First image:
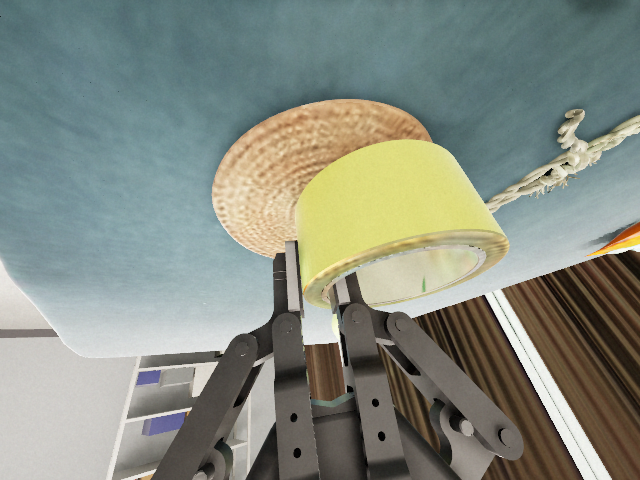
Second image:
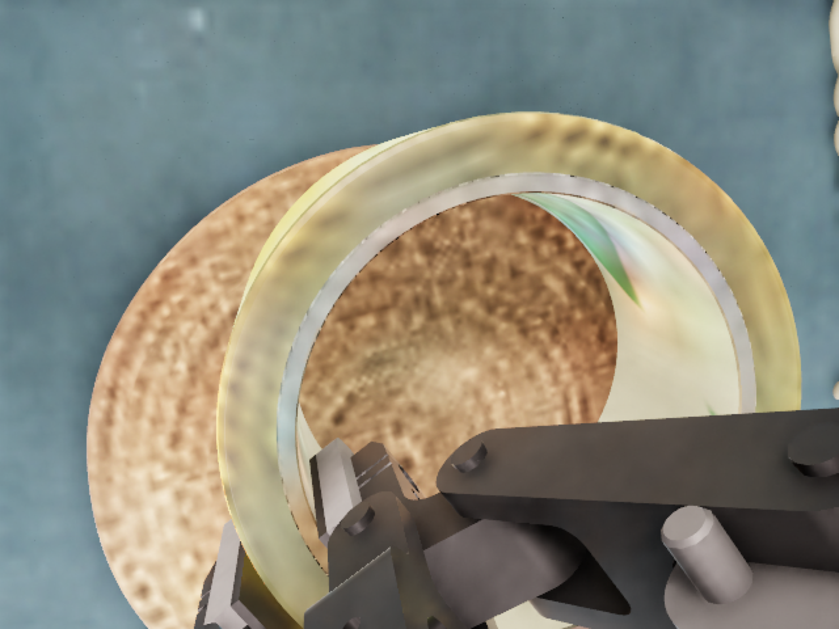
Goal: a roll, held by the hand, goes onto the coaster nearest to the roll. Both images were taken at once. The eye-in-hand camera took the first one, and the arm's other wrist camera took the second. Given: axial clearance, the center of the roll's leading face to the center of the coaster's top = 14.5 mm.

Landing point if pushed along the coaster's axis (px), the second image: (448, 343)
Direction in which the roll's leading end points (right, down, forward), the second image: [-0.17, -0.18, 0.97]
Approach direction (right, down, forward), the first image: [-0.14, -0.84, 0.52]
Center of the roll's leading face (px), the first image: (373, 209)
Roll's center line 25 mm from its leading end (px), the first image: (384, 243)
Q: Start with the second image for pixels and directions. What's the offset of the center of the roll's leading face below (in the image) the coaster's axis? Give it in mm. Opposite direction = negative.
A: -29.8
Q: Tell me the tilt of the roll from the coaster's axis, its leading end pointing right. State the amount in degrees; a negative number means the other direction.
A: -1
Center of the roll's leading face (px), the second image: (460, 356)
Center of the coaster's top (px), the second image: (415, 461)
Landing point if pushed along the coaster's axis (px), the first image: (367, 192)
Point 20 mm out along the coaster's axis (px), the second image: (428, 492)
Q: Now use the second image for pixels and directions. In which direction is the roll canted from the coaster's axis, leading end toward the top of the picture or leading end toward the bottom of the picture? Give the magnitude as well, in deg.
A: 1 deg up
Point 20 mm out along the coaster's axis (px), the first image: (334, 236)
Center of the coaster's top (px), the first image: (329, 213)
